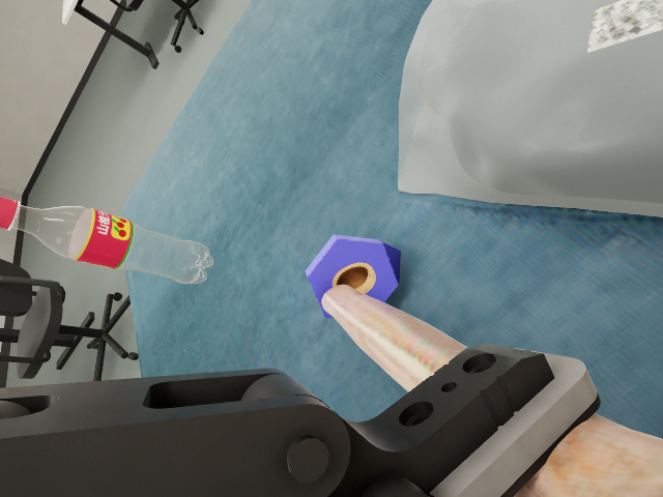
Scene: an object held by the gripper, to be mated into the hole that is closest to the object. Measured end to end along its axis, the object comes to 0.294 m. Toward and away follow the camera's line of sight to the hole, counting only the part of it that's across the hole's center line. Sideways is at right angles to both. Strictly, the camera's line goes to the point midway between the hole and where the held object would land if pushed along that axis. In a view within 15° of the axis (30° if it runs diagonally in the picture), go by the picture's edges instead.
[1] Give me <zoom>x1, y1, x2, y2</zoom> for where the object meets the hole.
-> <zoom>270, 250, 430, 410</zoom>
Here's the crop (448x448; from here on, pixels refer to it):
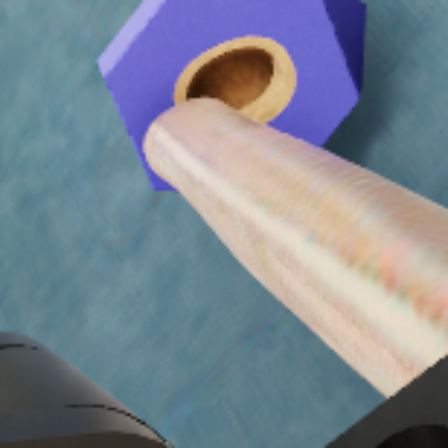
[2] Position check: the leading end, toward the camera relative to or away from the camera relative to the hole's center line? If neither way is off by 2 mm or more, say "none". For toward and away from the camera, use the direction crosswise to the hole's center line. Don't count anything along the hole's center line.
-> Away
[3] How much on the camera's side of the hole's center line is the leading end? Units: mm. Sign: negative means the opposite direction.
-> -4.1
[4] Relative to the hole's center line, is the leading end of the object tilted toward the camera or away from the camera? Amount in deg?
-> Away, 12°
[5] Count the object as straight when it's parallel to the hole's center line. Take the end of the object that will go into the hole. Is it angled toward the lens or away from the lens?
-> Away from the lens
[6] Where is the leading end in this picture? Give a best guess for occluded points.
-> (190, 138)
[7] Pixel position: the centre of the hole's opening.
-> (235, 88)
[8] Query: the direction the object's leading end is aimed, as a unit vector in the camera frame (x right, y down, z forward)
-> [-0.16, 0.00, 0.99]
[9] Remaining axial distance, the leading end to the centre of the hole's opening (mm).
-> 4.1 mm
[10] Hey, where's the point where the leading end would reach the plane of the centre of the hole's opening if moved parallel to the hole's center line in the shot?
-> (188, 133)
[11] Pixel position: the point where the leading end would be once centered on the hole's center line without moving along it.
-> (238, 93)
